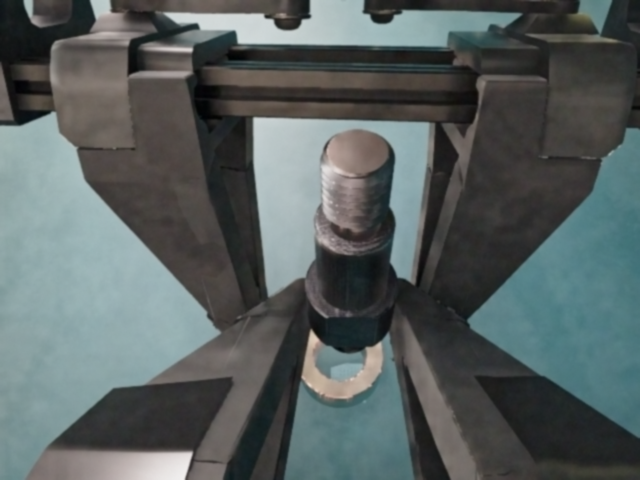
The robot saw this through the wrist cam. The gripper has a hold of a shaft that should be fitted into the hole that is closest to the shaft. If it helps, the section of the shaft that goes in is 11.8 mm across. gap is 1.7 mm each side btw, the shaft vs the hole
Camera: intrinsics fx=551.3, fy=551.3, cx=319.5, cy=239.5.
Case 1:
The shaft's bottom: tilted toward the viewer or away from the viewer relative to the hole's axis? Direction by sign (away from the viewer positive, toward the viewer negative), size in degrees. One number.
-2
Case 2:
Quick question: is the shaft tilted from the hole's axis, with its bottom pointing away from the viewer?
No
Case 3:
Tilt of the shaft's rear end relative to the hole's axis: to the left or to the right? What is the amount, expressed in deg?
Right, 1°
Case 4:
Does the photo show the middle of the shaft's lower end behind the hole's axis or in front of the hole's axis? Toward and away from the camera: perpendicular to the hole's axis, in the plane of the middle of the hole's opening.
In front
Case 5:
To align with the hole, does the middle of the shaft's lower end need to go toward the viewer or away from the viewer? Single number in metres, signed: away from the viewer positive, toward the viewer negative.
0.002
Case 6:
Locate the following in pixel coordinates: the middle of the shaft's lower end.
(348, 333)
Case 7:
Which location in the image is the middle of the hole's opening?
(339, 354)
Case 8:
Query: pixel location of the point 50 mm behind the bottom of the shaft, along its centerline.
(353, 214)
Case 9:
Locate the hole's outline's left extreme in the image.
(313, 354)
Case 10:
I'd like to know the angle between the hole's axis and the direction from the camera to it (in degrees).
21°
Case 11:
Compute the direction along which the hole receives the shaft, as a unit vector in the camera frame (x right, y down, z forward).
[0.04, 0.53, 0.84]
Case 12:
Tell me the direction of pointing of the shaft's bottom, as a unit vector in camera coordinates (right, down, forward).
[0.02, 0.57, 0.82]
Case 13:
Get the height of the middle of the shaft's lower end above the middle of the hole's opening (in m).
0.020 m
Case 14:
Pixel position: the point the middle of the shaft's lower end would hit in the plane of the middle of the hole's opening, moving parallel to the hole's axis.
(347, 361)
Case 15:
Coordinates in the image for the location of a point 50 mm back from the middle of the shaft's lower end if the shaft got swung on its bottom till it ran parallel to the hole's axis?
(349, 224)
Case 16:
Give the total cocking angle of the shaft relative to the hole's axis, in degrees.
3°
